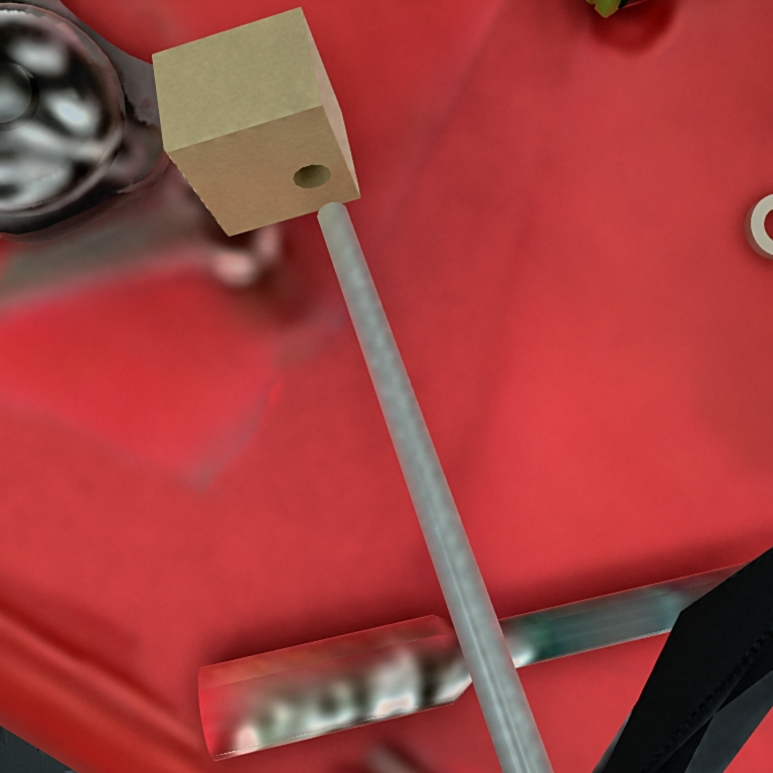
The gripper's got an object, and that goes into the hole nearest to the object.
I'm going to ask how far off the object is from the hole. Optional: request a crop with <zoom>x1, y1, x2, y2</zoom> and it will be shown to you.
<zoom>230, 130, 440, 340</zoom>
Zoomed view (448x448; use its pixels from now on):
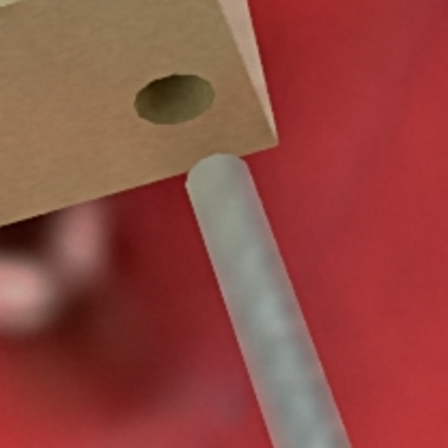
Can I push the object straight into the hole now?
No. Tilt the object's rear end 5° to the left and 14° further from the camera, pivoting on its leading end. Shift the object 2.7 mm to the left and 0.8 mm nearer to the camera. Then push it straight in.
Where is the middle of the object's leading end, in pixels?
[216, 174]
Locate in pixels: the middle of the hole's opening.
[174, 99]
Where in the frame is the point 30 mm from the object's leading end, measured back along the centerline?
[286, 377]
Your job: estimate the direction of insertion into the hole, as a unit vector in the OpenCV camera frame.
[-0.20, -0.91, 0.37]
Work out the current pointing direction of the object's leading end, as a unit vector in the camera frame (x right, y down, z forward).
[-0.26, -0.77, 0.58]
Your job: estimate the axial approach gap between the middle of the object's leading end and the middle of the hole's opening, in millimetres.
9.7 mm
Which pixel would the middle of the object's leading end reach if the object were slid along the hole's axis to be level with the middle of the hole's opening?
[200, 99]
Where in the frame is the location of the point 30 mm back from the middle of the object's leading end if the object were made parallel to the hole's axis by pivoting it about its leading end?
[269, 424]
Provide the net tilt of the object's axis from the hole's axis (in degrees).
15°
